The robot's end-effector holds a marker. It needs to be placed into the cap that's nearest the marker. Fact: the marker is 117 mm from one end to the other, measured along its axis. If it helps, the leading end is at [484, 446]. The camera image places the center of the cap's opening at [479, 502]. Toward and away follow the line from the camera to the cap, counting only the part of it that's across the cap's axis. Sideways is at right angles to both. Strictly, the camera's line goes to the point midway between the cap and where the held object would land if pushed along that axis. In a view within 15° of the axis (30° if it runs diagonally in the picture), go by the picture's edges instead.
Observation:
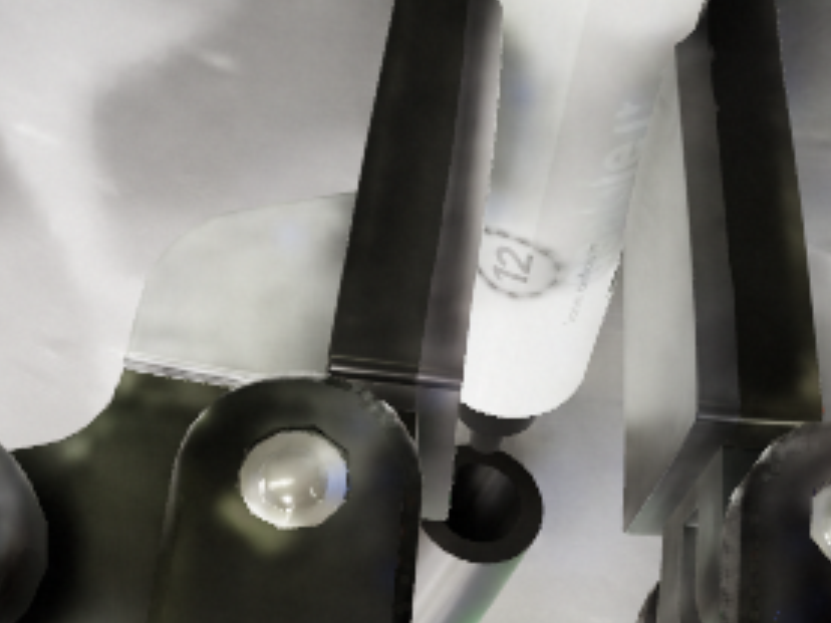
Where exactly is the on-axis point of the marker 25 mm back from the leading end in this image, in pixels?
[514, 325]
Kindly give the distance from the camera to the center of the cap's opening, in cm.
14.2 cm
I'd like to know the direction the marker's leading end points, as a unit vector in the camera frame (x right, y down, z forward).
[-0.13, 0.73, 0.67]
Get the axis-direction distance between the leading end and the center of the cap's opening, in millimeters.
10.3 mm
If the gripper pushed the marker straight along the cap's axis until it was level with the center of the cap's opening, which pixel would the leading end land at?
[462, 483]
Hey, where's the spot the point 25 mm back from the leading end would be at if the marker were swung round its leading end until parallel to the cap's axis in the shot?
[551, 329]
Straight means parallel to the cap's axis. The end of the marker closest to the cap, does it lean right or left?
It leans right.
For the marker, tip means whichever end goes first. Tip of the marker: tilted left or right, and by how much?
Right by 7°
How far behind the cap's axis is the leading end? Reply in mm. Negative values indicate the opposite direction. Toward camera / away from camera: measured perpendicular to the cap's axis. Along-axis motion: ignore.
1.1
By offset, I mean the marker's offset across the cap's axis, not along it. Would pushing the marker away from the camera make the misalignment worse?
Yes
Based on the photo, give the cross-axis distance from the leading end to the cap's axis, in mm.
3.1 mm
